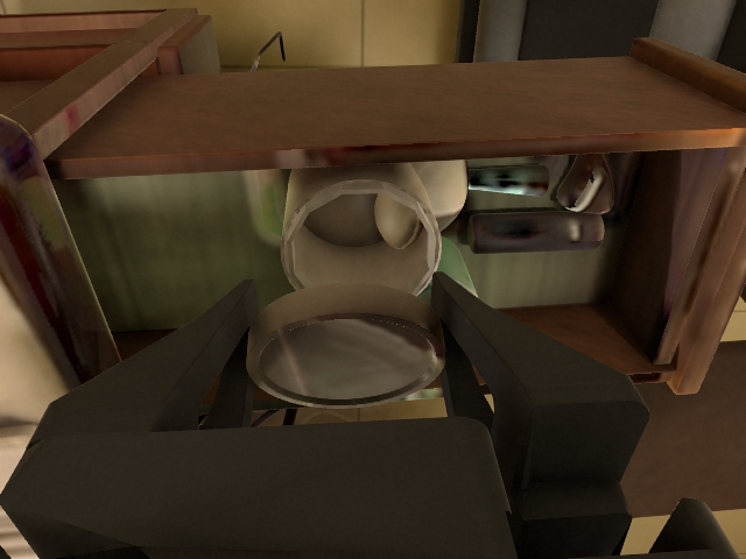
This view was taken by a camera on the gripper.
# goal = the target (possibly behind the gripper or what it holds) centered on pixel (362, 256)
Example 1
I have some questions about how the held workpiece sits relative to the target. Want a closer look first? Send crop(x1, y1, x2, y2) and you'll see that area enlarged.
crop(130, 130, 510, 510)
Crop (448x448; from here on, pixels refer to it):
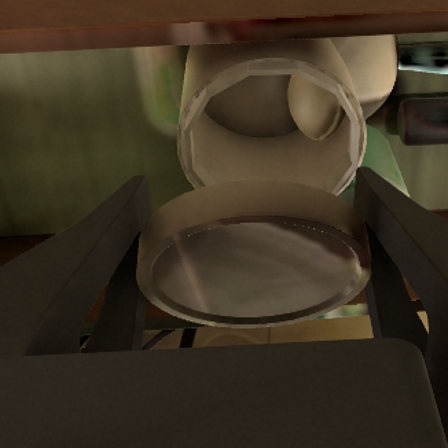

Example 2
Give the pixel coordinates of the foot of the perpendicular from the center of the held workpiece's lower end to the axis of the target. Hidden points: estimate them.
(280, 213)

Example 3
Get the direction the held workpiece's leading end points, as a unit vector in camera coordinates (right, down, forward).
[-0.06, -0.80, 0.60]

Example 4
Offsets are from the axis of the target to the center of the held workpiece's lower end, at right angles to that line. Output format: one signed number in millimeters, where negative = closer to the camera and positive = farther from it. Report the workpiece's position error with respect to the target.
9

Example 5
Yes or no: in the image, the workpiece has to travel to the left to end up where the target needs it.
No

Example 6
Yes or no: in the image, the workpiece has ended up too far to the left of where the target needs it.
Yes

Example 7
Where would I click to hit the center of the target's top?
(273, 149)

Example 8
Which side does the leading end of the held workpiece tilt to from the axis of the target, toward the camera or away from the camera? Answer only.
toward

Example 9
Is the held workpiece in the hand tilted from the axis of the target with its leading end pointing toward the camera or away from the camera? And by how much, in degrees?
toward, 19°

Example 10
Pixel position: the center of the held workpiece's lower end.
(254, 245)

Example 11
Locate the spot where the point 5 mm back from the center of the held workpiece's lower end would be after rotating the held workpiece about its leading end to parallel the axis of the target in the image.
(255, 260)

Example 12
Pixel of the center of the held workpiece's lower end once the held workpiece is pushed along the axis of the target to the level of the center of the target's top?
(250, 179)
